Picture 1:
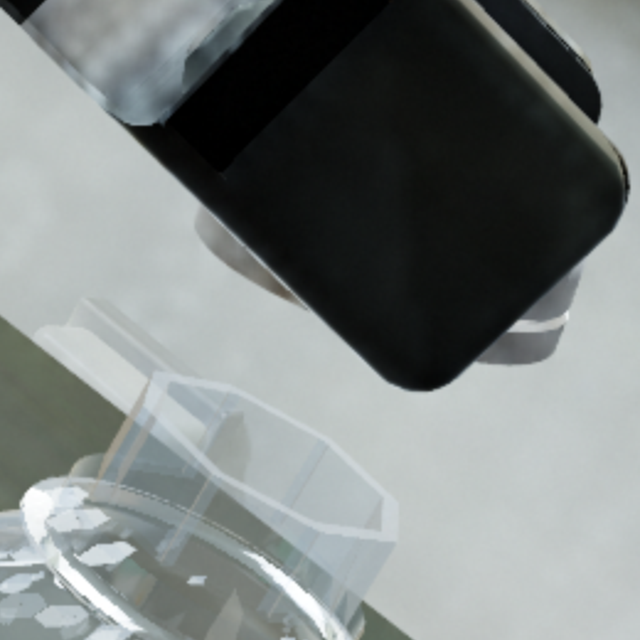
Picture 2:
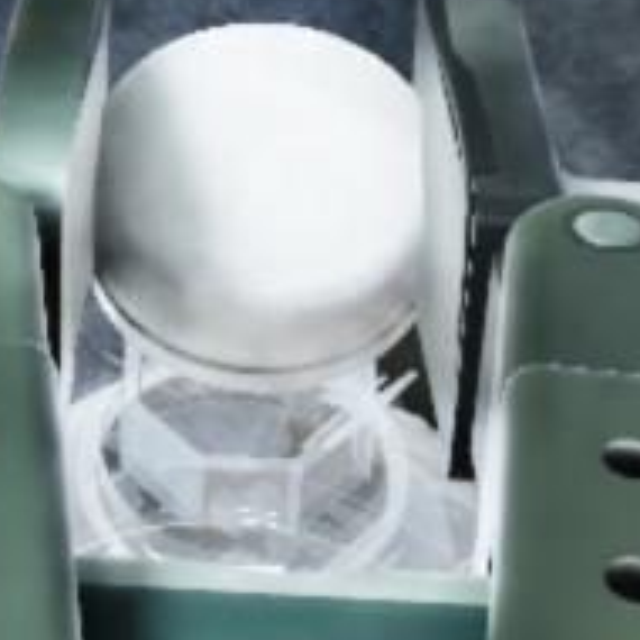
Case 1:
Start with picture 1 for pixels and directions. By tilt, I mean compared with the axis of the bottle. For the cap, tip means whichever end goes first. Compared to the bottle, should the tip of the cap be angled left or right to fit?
Left.
